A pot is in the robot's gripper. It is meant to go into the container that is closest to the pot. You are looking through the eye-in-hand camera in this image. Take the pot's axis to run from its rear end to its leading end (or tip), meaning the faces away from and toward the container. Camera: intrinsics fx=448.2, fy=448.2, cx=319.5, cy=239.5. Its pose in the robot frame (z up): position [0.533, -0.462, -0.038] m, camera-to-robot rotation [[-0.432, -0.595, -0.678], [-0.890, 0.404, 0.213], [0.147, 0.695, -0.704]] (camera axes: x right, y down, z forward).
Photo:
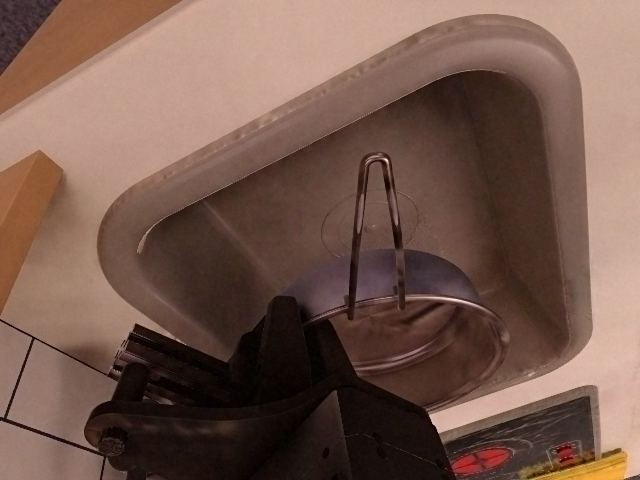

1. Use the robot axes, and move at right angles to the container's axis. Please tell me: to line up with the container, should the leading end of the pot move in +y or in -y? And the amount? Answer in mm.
7 mm -y
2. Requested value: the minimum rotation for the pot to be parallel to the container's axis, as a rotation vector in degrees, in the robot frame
[2, 0, 0]
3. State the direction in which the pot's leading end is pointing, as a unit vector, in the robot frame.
[0.00, -0.04, -1.00]
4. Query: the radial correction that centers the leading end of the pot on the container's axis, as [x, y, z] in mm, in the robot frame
[-25.0, -7.2, 0.0]
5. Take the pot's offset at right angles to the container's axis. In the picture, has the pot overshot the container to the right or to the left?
It has overshot to the left.
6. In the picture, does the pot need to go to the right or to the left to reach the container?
It needs to go to the right.
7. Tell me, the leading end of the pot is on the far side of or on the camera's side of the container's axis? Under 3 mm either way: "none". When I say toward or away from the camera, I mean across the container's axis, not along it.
Camera's side
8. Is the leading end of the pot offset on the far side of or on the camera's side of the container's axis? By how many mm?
23 mm to the camera's side
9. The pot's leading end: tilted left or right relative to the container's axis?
Right
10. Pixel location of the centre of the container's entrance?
(398, 321)
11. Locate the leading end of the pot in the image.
(369, 313)
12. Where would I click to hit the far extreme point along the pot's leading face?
(385, 359)
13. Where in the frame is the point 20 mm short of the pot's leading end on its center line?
(378, 354)
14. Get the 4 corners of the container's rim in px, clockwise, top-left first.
(87, 254), (540, 23), (576, 359), (341, 439)
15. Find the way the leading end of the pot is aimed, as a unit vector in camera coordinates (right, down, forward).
[-0.11, -0.71, 0.70]
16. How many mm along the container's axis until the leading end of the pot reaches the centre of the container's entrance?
7 mm
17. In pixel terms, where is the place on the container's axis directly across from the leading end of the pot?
(402, 333)
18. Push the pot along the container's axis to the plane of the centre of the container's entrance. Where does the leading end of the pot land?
(365, 300)
